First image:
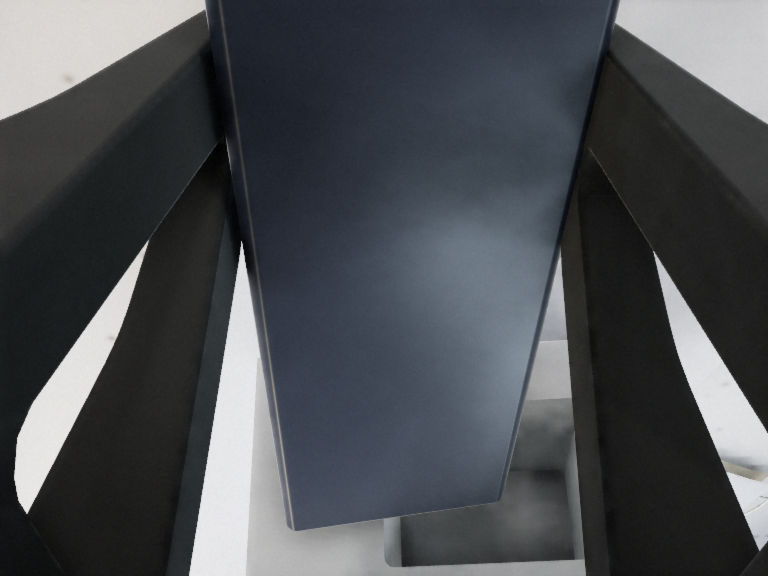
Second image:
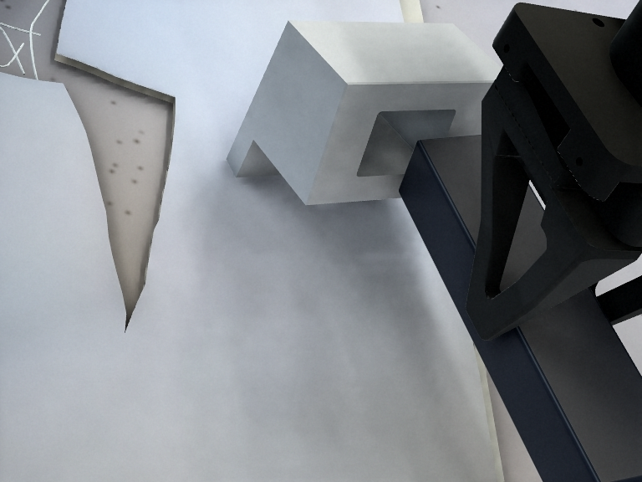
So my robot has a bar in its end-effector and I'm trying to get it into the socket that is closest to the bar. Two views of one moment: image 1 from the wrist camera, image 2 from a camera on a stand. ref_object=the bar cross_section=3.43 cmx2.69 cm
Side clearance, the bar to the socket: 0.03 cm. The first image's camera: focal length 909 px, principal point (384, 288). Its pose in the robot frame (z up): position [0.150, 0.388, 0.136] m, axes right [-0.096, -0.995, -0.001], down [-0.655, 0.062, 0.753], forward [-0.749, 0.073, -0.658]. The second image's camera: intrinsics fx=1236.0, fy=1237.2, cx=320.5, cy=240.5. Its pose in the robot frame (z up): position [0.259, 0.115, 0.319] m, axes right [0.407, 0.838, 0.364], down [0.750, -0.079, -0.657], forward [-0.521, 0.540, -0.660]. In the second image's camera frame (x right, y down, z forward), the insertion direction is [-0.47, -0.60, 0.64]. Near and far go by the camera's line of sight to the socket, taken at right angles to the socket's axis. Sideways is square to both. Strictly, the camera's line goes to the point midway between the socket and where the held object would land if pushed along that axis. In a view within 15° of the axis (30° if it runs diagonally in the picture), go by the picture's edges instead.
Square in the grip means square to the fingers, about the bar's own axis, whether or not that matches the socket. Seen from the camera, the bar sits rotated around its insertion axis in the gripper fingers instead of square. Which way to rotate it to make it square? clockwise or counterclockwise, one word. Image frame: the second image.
clockwise
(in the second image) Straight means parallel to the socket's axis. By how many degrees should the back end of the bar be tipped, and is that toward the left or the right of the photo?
12°, toward the right.
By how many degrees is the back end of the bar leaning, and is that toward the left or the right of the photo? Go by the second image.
12°, toward the left.
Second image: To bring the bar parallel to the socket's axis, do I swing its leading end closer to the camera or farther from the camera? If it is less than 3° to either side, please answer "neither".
neither
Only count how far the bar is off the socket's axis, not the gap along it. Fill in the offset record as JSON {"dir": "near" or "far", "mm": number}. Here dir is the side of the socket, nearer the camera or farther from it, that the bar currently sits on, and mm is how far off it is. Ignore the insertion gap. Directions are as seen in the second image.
{"dir": "far", "mm": 16.1}
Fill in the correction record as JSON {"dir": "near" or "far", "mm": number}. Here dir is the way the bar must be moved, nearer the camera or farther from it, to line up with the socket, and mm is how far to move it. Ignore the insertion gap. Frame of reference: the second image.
{"dir": "near", "mm": 16.1}
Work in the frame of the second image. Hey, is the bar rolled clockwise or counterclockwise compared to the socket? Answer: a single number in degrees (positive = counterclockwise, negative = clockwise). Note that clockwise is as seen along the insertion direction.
9
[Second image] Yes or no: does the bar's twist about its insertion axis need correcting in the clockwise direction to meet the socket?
Yes
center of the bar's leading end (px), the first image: (383, 446)
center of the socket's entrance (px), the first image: (486, 479)
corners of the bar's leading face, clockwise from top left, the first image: (273, 392), (466, 367), (503, 504), (287, 536)
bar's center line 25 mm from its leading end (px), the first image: (385, 357)
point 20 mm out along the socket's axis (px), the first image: (487, 438)
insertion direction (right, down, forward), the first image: [0.09, 0.49, 0.87]
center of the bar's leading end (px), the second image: (447, 161)
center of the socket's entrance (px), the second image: (406, 143)
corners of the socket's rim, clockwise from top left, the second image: (378, 111), (457, 109), (432, 172), (355, 177)
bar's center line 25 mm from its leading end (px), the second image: (474, 210)
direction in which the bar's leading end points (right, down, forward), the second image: [-0.32, -0.74, 0.59]
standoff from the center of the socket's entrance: 6.2 mm
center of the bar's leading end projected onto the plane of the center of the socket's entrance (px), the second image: (438, 151)
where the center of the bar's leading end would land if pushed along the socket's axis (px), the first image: (387, 458)
